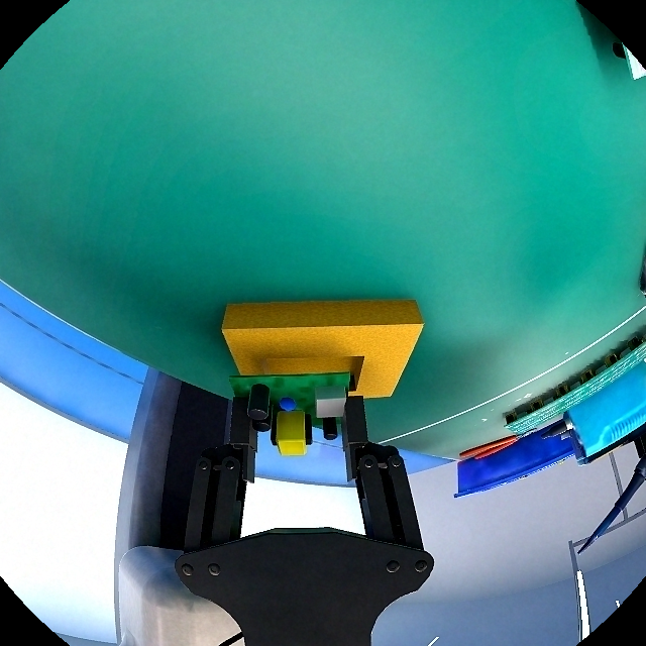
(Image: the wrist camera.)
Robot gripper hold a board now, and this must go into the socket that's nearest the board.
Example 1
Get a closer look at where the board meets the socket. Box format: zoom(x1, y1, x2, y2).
zoom(180, 210, 460, 490)
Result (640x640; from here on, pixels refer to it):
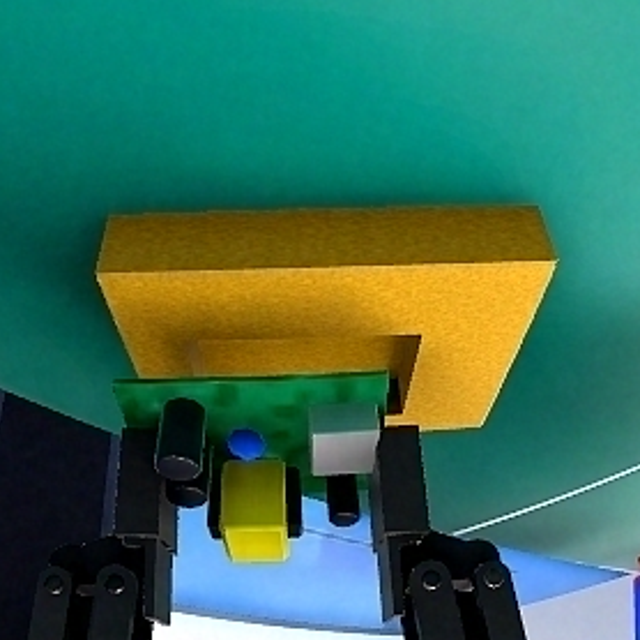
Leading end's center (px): [256, 439]
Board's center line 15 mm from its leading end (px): [255, 506]
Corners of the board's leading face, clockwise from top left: [112, 378], [388, 369], [377, 484], [152, 490]
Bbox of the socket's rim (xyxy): [183, 333, 422, 420]
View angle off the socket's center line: 61 degrees
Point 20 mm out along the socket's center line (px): [307, 465]
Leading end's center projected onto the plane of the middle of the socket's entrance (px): [257, 350]
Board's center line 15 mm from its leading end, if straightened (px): [256, 513]
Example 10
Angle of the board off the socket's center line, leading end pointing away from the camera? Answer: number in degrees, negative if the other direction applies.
13
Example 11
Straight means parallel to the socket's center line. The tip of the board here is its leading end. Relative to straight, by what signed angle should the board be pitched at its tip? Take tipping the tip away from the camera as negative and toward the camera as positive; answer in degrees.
+13°
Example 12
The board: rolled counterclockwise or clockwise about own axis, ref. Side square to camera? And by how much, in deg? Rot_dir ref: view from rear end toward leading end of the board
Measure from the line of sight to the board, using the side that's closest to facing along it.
Counterclockwise, 5 degrees
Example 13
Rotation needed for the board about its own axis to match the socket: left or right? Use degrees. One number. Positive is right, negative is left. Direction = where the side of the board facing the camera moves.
0
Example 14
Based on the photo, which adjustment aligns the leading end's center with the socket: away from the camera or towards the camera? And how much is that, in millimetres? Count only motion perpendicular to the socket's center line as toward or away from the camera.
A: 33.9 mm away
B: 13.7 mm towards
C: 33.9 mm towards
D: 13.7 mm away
D
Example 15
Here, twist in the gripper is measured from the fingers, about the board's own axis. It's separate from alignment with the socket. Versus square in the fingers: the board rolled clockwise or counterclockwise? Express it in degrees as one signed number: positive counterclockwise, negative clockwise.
2
